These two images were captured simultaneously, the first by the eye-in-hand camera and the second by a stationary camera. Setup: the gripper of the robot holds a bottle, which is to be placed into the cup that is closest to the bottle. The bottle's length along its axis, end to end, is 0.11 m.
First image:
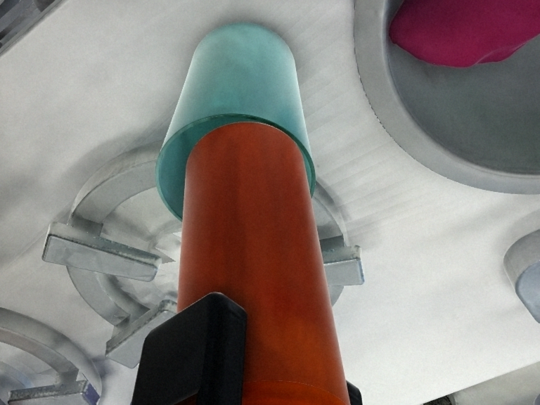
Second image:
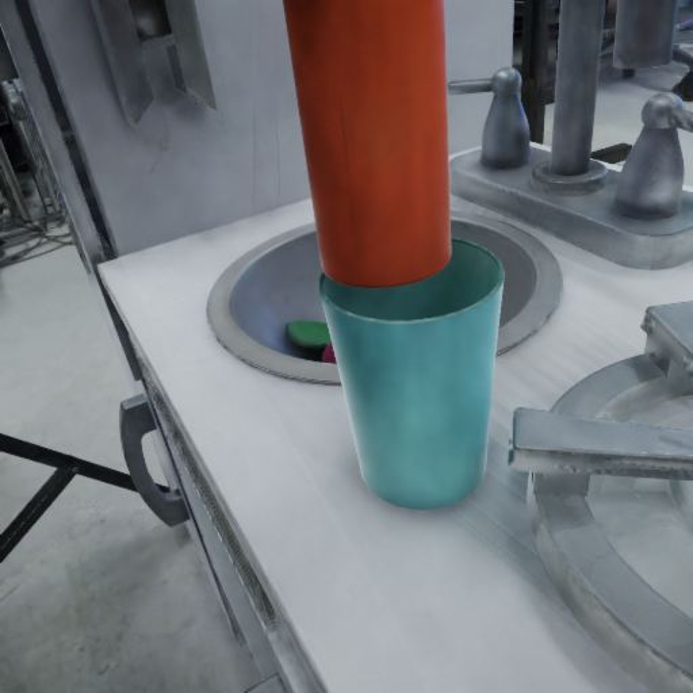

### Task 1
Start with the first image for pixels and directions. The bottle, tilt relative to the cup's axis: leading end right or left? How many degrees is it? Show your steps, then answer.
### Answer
Leading end at (245, 169)
50 mm back along its center line: (253, 303)
If it were straight, that would be at (237, 304)
The difference has a component of 15.8 px right
At about 4.45 px/mm, that's 15.8 / 4.45 = 3.6 mm
Its rear end leans asin(3.6 / 50) = 4° that way, so its leading end points left
Answer: Left, 4°
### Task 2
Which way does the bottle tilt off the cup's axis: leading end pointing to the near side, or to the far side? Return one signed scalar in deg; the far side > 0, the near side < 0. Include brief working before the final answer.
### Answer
If it were straight, the bottle would be seen about 38° from end-on
It's seen about 37° from end-on
Its rear end leans 38 - 37 = 1° to the near side, so its leading end points to the far side
Answer: 1
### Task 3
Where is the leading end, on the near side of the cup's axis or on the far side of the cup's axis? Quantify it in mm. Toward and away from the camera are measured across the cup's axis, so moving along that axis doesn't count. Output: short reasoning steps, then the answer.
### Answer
The first image: leading end at (245, 169), cup at (235, 182)
The second image: leading end at (386, 262), cup at (409, 273)
Let g be the gap along the axis, d the offset away from the first image's camera, and s the offset to the right in the first image
s ≈ 2.6 mm
In the first image it looks -3.9 mm out along the axis: 0.63 g + 0.78 d - 0.01 s = -3.9
In the second image it looks 3.2 mm out along the axis: 0.89 g - 0.08 d + 0.46 s = 3.2
Solving: g = 1.7 mm, d = -6.3 mm
Answer: Near side, 6.3 mm
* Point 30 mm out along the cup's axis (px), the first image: (229, 255)
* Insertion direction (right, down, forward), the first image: [0.01, -0.65, 0.76]
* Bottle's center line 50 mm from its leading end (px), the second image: (368, 54)
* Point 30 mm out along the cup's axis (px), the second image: (401, 158)
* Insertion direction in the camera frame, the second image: [0.12, 0.82, 0.55]
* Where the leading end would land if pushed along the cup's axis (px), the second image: (386, 268)
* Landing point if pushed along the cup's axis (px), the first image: (245, 165)
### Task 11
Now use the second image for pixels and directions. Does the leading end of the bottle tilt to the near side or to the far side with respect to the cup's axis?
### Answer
Near side
